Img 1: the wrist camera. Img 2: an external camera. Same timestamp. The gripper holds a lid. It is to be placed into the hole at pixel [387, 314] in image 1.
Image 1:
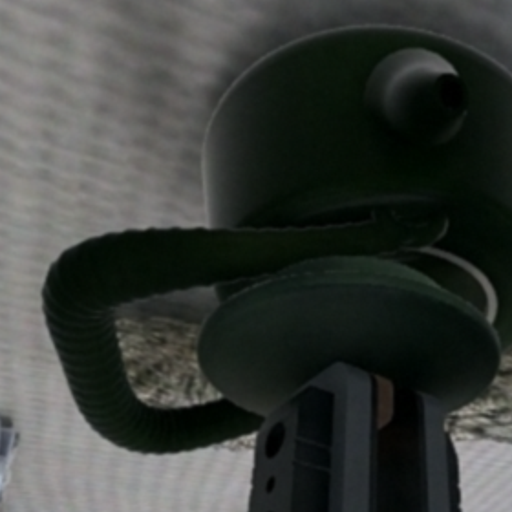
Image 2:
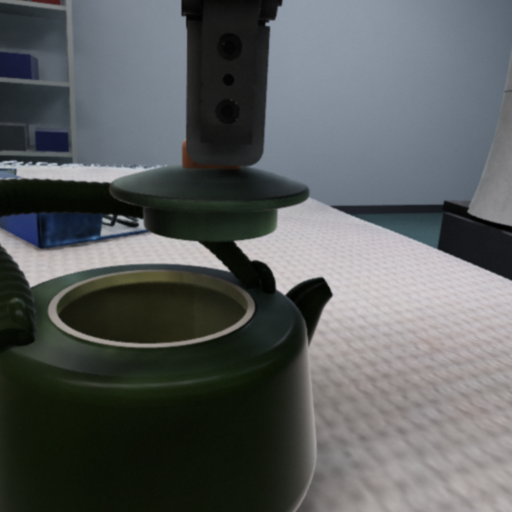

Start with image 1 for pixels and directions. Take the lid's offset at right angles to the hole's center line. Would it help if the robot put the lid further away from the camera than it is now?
Yes
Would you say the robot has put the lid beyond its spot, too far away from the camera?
No
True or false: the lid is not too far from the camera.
True
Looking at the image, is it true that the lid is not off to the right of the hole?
Yes
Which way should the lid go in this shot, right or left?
It should go right.
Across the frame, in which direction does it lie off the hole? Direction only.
left
